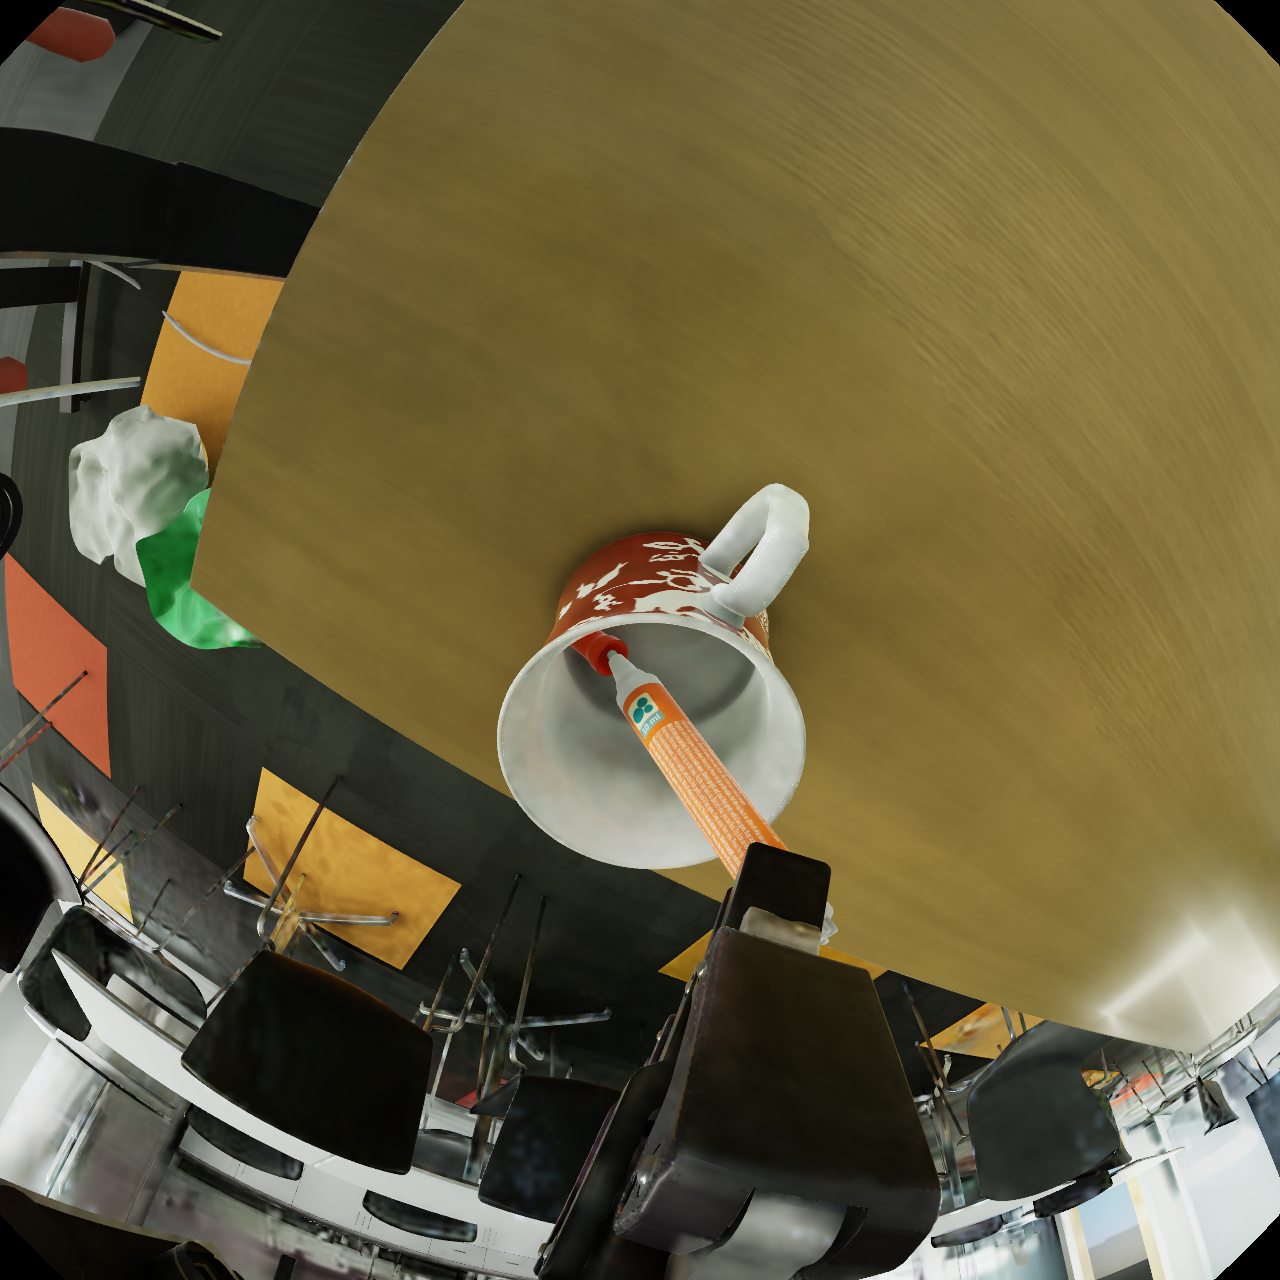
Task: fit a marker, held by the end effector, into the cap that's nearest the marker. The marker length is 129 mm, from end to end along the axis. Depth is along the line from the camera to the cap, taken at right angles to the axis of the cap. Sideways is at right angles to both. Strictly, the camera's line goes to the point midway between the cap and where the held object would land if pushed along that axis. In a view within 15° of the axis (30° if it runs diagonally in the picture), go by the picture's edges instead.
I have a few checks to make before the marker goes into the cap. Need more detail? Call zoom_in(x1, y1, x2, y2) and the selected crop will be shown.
zoom_in(570, 590, 680, 700)
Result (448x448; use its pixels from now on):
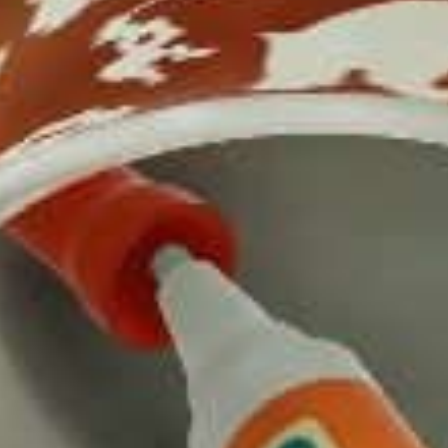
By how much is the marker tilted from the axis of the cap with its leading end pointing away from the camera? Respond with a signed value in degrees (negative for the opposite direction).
3.0
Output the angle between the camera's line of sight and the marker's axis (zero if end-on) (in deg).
41.8°
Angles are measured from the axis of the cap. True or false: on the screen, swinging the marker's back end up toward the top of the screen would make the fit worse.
False
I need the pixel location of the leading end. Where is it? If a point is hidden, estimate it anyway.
(166,257)
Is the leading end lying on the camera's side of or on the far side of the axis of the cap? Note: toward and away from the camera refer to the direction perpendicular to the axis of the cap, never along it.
Camera's side
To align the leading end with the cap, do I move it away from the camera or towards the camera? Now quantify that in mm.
Away, 4.3 mm
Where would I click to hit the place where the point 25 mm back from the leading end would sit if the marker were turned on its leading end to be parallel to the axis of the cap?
(331,375)
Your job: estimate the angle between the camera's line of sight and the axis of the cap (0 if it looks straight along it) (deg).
43.6°
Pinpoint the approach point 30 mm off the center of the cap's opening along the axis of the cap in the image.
(366,420)
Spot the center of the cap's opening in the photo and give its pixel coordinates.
(170,277)
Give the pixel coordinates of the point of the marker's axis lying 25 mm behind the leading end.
(279,419)
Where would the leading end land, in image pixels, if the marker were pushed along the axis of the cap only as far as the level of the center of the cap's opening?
(151,246)
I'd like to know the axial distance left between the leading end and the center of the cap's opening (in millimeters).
2.6 mm
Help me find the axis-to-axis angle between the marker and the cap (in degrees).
13.1°
